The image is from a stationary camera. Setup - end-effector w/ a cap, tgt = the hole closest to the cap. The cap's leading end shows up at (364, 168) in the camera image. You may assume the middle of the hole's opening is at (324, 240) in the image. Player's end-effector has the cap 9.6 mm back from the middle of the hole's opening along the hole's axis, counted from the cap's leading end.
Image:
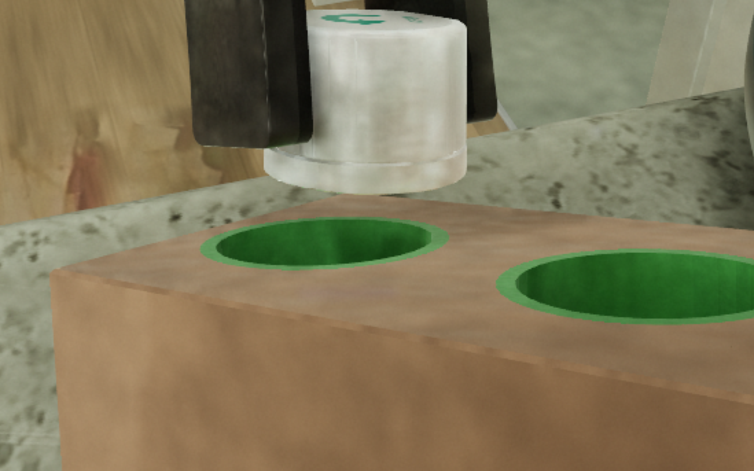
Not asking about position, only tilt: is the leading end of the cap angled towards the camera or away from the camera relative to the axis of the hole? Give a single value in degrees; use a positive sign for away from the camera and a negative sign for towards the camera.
5.4
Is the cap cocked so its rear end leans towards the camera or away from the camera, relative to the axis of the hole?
Towards
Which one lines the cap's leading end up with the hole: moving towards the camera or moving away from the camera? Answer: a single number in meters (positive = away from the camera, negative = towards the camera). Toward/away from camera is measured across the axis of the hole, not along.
-0.0059
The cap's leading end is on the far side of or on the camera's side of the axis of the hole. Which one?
Far side
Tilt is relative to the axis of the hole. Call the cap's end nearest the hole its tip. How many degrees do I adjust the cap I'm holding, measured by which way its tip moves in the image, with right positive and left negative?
3.7°
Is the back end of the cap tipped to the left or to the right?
right
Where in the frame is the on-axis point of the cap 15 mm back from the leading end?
(367, 71)
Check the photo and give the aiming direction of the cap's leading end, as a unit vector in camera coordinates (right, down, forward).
[-0.02, 0.98, 0.18]
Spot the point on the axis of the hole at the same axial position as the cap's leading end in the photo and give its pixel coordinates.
(321, 176)
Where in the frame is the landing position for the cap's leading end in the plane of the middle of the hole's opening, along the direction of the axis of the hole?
(367, 230)
